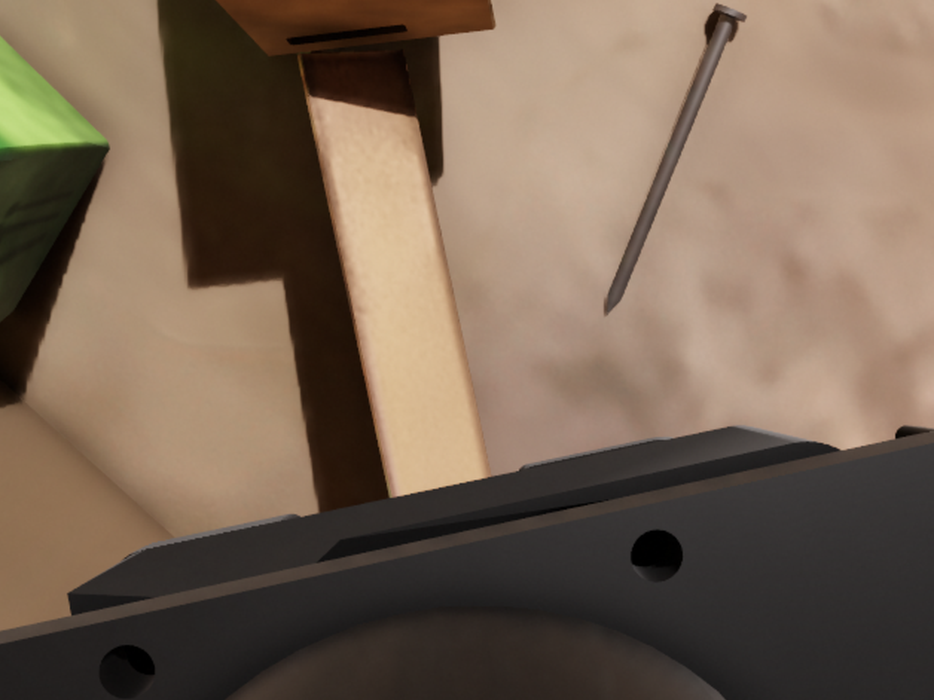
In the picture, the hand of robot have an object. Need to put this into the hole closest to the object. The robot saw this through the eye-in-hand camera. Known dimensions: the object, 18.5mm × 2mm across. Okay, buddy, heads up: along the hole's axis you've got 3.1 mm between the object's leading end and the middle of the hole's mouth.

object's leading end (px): x=351, y=52
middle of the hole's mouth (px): x=347, y=34
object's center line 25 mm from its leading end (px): x=381, y=197
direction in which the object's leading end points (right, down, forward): [-0.20, -0.98, -0.02]
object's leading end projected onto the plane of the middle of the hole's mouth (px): x=349, y=34
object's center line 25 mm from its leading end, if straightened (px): x=368, y=199
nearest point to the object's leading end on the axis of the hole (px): x=349, y=53
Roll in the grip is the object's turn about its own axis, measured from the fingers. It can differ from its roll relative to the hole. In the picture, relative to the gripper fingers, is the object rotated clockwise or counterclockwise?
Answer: It's rotated clockwise.
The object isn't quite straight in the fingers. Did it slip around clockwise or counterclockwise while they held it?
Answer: It slipped around clockwise, 24 degrees.
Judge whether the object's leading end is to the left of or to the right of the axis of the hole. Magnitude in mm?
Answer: right, 0.4 mm
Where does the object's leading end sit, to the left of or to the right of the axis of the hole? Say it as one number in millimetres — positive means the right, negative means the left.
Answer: +0.4
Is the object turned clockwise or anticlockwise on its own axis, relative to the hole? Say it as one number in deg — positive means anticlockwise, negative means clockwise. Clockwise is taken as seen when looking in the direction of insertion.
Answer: -29
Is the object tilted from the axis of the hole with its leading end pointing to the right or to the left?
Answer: left
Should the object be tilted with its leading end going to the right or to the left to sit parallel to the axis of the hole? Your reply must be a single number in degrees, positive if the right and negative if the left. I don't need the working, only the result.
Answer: +5
